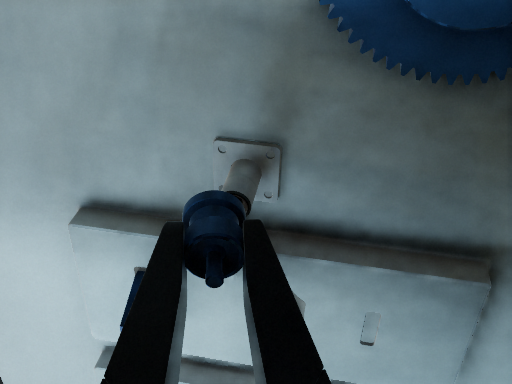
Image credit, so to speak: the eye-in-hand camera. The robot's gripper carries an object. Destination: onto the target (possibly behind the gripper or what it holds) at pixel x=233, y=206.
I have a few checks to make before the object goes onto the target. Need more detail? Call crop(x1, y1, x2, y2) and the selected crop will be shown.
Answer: crop(110, 140, 270, 300)
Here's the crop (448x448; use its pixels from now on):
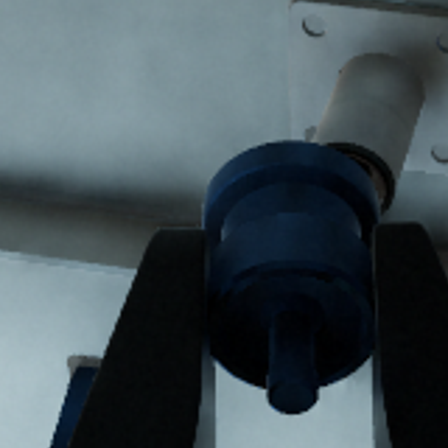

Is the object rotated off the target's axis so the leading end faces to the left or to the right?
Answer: left

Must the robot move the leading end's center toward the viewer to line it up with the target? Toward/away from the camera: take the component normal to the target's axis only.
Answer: yes

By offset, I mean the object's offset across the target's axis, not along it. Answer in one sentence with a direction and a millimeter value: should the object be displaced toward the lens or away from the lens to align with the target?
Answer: It should be displaced 1 mm toward the lens.

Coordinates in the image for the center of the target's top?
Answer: (346, 186)

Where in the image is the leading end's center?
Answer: (291, 208)

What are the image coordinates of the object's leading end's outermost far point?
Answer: (268, 273)

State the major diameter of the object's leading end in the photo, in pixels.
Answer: 177 px

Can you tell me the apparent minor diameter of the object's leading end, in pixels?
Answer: 139 px

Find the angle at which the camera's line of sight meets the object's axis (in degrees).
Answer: 38.0°

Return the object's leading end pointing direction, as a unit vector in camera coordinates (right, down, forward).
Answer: [-0.07, -0.58, 0.81]

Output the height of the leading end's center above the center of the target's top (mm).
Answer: 4 mm

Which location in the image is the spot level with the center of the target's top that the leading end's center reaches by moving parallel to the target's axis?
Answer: (301, 182)
